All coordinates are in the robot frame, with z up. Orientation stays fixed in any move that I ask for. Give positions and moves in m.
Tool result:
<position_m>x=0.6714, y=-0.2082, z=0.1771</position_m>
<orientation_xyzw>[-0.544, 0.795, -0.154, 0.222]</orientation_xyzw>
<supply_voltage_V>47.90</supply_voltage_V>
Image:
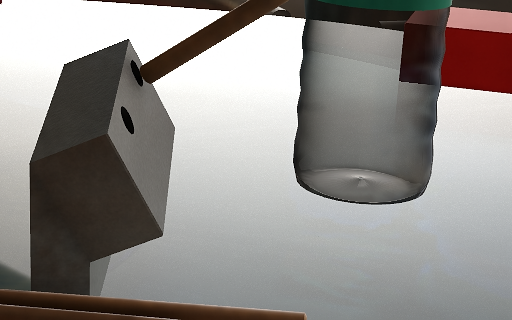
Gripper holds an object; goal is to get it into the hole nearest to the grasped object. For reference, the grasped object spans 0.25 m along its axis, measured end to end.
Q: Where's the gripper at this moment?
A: x=0.6714, y=-0.2082, z=0.1771
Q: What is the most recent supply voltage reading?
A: 47.90 V
